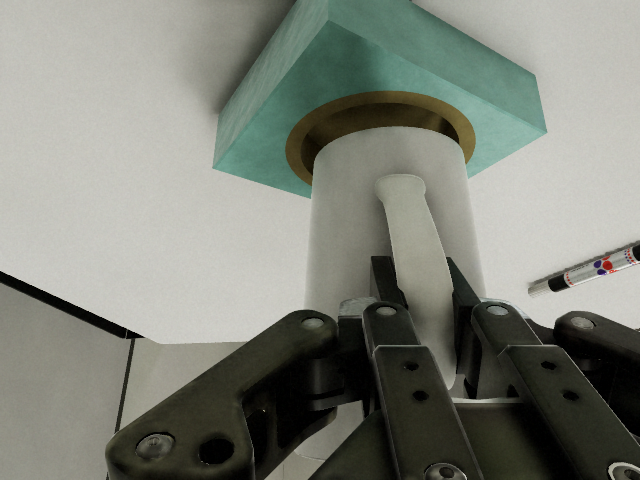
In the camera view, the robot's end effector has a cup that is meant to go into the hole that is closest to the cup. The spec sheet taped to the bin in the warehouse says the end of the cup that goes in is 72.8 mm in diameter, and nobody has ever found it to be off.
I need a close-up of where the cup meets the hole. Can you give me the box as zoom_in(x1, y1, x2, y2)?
zoom_in(230, 0, 570, 340)
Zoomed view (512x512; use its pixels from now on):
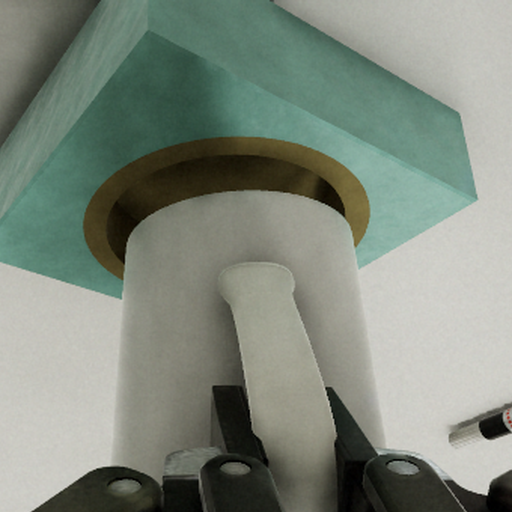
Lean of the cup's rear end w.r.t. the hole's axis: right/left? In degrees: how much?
0°
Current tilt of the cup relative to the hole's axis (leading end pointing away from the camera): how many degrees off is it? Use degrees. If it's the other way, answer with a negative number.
-7
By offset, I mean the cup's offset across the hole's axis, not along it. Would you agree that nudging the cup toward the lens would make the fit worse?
Yes
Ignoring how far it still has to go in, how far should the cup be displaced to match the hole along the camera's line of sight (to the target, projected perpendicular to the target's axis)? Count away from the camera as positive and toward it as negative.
+5.7 mm
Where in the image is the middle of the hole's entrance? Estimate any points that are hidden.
[223, 232]
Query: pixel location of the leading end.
[237, 245]
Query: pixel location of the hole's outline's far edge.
[227, 291]
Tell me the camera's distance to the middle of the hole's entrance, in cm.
25.2 cm
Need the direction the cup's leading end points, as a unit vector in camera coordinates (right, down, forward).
[0.00, -0.96, 0.29]
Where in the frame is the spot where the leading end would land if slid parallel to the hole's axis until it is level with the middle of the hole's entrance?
[235, 221]
